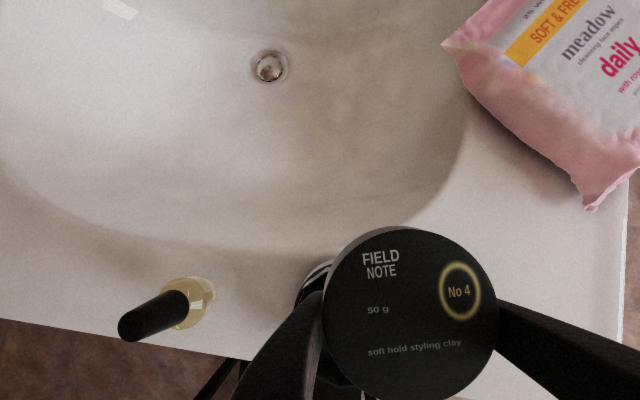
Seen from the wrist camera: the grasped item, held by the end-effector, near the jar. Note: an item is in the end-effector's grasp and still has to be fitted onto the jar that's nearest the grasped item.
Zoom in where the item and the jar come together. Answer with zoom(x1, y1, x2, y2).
zoom(260, 40, 620, 400)
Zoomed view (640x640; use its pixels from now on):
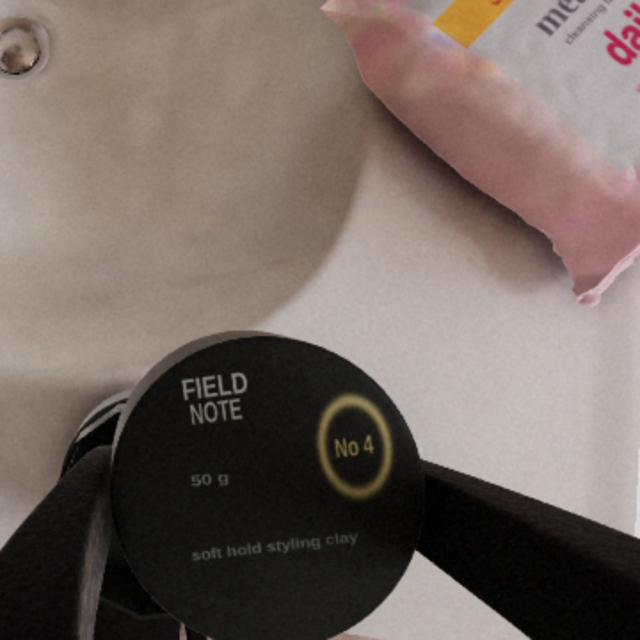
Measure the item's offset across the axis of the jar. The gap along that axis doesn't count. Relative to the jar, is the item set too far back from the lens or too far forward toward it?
Too far forward toward the lens, 13 mm.
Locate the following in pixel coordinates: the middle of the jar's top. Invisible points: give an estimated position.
x=154, y=511
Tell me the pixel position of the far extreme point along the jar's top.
x=188, y=616
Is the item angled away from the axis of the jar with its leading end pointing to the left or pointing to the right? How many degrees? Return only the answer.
1° left
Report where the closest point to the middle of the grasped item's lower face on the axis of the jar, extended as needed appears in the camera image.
x=156, y=543
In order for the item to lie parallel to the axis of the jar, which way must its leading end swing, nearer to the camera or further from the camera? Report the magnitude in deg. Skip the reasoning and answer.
4° further
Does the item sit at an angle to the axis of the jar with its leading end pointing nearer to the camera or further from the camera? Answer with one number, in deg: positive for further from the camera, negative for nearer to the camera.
-4
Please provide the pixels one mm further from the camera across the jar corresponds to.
3.3
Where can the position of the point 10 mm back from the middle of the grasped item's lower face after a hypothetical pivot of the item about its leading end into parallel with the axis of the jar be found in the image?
x=253, y=475
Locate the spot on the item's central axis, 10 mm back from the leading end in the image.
x=255, y=477
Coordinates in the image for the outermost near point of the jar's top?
x=120, y=412
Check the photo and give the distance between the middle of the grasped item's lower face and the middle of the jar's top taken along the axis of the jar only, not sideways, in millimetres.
21
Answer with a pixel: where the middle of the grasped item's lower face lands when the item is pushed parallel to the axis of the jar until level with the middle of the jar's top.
x=229, y=443
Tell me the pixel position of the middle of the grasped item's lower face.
x=244, y=463
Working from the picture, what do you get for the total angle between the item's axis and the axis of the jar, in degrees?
5
